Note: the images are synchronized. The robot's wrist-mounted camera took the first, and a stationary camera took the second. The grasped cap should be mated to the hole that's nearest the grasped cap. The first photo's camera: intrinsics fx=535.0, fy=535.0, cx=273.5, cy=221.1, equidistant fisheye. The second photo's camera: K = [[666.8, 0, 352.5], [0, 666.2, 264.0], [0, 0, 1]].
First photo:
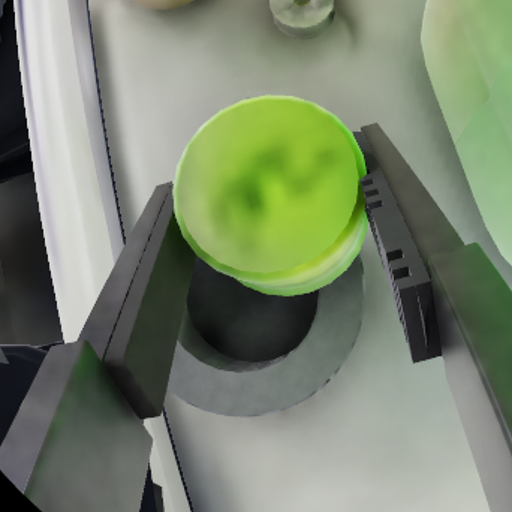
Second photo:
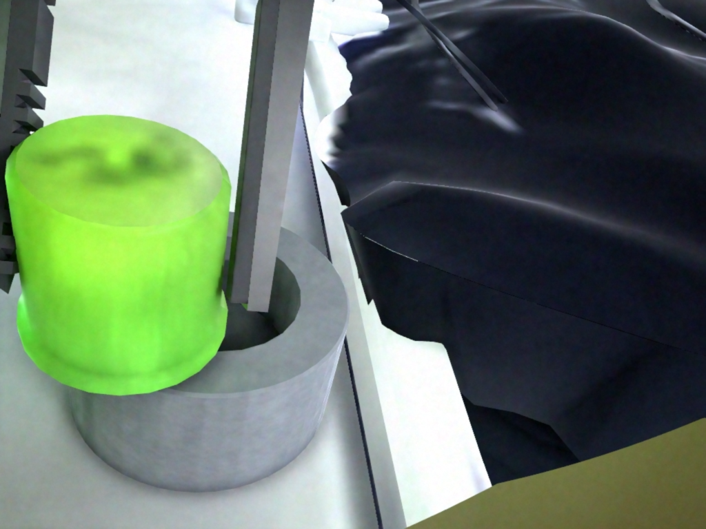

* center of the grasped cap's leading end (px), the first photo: [286, 214]
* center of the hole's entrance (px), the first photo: [237, 292]
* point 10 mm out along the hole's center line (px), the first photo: [227, 292]
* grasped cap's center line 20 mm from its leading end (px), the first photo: [268, 193]
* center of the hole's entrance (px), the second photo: [213, 287]
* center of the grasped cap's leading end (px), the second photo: [126, 317]
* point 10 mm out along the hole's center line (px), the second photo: [217, 250]
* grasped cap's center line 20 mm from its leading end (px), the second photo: [130, 237]
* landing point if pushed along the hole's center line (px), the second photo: [126, 330]
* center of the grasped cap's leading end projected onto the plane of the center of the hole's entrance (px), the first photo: [288, 216]
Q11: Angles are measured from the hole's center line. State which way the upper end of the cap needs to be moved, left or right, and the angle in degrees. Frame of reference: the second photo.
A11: Left, 2 degrees
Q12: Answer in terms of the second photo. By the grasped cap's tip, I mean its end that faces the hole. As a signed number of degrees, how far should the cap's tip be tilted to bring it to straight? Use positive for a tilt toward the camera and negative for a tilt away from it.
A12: +4°
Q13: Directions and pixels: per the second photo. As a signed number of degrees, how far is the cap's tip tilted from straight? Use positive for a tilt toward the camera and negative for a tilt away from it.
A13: -4°
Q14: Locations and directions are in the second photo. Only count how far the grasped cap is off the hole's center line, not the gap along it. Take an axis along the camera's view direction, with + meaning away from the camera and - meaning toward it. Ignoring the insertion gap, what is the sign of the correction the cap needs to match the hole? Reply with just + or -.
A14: +
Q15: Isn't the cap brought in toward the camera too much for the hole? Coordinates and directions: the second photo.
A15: Yes
